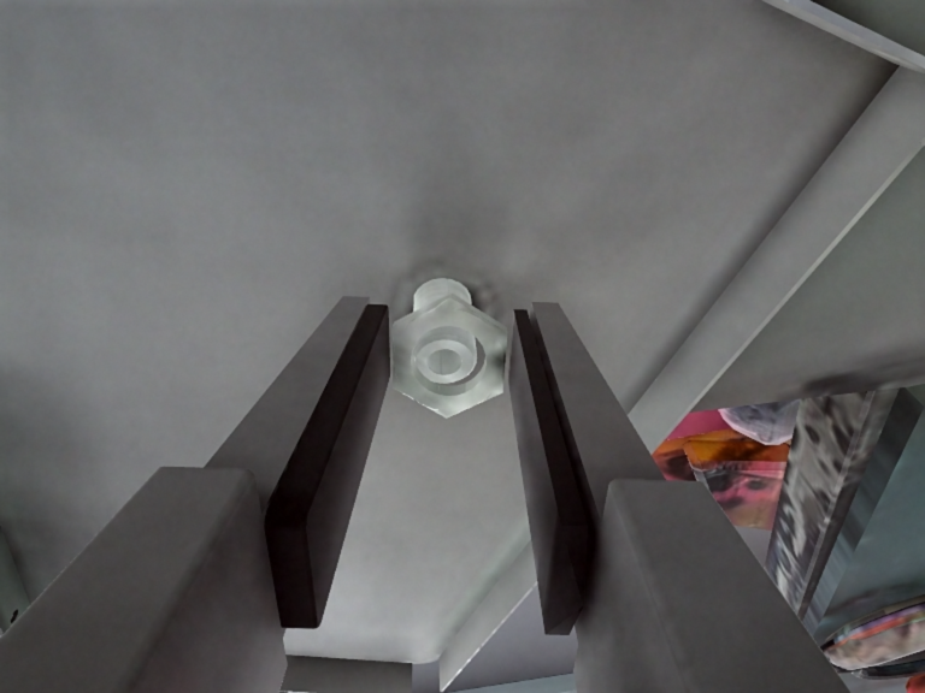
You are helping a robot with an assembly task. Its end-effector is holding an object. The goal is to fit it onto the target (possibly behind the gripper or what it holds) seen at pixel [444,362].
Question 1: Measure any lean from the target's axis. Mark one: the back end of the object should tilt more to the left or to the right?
right

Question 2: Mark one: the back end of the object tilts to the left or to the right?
left

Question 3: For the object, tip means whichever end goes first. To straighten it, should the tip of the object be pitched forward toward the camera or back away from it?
The tip should be pitched forward toward the camera.

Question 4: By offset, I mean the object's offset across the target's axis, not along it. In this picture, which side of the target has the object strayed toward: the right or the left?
It has strayed toward the right.

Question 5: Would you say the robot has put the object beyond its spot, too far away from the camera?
No
